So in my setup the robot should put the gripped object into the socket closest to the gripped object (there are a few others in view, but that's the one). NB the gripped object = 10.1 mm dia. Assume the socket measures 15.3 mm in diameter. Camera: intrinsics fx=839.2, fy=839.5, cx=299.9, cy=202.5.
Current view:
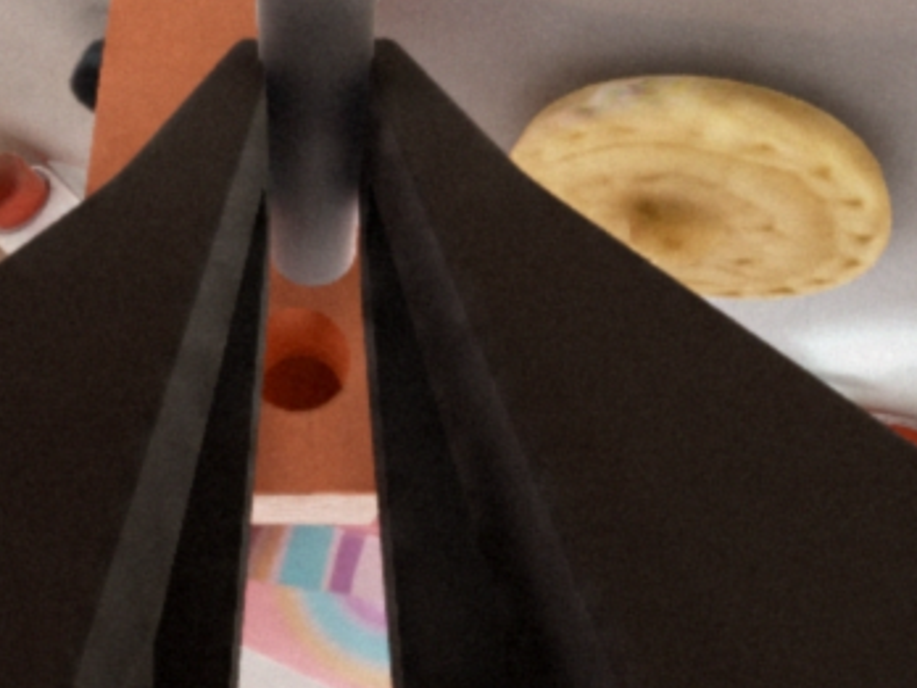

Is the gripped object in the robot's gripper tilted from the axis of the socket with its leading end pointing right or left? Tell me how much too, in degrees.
Left, 1°
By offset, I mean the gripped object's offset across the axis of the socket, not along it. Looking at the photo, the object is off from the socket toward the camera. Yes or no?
No
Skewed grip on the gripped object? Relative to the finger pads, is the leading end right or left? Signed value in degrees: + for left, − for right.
0
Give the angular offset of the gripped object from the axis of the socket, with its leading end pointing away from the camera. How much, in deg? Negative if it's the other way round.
-10
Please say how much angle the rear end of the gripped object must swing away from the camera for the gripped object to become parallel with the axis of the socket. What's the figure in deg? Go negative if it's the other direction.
-10
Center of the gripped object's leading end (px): (312, 256)
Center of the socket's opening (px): (297, 358)
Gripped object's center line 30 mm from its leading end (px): (315, 84)
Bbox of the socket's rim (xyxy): [244, 307, 350, 411]
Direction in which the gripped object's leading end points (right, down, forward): [0.00, 0.58, 0.81]
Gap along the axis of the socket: 23.9 mm
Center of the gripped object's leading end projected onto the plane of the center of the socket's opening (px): (312, 316)
